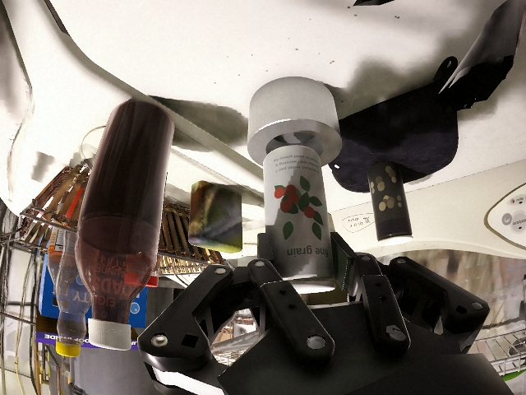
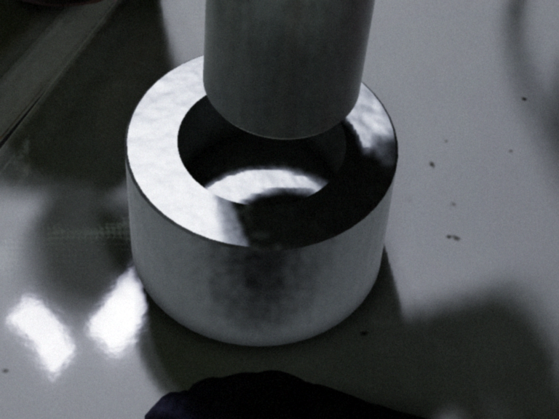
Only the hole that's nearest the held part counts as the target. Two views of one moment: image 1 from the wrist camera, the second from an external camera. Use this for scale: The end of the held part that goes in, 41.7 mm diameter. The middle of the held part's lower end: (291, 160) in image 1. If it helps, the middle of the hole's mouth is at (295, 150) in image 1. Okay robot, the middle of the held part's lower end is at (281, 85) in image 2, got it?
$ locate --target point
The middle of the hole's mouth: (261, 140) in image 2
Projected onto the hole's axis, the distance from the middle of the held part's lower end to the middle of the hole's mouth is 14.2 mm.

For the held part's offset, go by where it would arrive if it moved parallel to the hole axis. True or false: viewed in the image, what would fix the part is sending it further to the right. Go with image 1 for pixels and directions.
True
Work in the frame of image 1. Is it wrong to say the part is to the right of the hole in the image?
Yes
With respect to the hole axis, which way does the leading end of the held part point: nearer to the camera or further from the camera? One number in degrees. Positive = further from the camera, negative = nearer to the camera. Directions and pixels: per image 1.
0
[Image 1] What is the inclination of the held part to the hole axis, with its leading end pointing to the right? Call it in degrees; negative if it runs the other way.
-1
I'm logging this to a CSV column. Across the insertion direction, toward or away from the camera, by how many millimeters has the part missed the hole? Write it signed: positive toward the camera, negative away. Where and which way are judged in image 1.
8
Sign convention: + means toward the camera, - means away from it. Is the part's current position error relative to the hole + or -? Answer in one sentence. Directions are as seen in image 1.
The error is +.
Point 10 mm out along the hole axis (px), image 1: (295, 160)
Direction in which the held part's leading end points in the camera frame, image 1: [-0.01, -0.91, 0.41]
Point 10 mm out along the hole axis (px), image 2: (263, 115)
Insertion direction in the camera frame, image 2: [-0.04, 0.63, 0.78]
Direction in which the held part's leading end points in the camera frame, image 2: [-0.06, 0.62, 0.78]
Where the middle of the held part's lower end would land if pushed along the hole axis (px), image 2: (279, 121)
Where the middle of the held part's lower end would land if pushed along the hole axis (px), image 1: (290, 144)
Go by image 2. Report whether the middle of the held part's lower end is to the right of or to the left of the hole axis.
Right
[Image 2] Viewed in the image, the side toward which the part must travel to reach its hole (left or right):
Left
